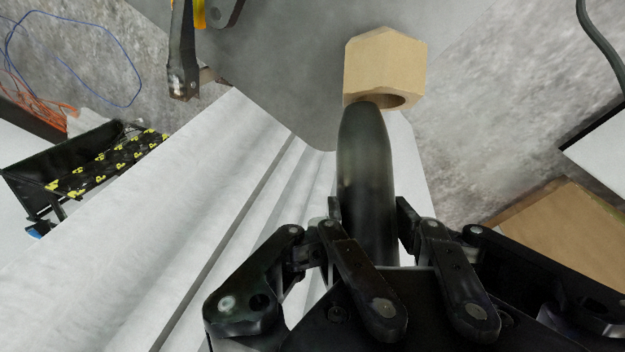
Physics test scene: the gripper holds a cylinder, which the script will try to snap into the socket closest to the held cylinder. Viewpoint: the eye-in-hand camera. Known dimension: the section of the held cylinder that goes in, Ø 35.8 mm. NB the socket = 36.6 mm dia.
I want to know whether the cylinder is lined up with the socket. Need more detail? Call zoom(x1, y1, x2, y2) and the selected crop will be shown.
zoom(230, 40, 450, 260)
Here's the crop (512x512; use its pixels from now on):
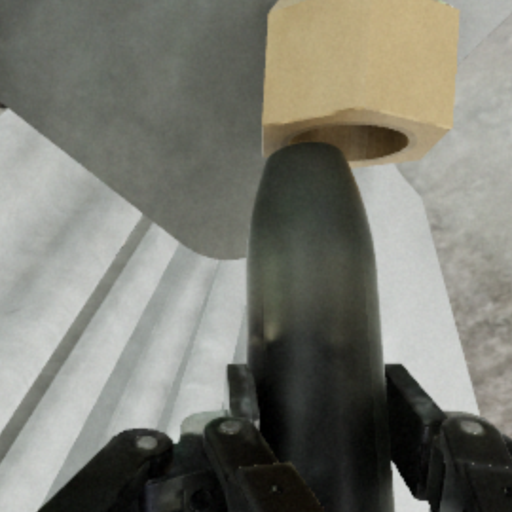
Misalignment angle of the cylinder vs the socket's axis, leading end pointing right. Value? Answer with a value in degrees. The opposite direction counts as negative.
-6
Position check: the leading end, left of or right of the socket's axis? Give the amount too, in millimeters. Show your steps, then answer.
Leading end at (304, 158), socket at (347, 144)
Gap along the axis ≈ 5.2 mm
Pushed straight in, it lands at (305, 142)
Its miss has a component of 42.1 px left
Scale that way ≈ 3.24 px/mm
Offset = 42.1 / 3.24 = 13.0 mm
Final answer: Left, 13.0 mm
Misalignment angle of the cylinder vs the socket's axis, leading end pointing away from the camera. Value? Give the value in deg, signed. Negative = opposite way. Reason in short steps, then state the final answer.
If it were straight, the cylinder would be seen about 74° from end-on
It's seen about 62° from end-on
Its tail end leans 74 - 62 = 12° towards the camera, so its leading end points away from the camera
Final answer: 12
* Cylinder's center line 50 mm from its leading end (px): (311, 312)
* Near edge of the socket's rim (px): (350, 124)
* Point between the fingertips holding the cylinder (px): (308, 393)
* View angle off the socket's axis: 73°
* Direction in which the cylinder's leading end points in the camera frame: [0.00, -0.98, 0.21]
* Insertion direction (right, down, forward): [0.06, -1.00, 0.00]
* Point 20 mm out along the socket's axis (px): (343, 207)
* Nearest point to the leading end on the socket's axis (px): (346, 161)
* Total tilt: 13°
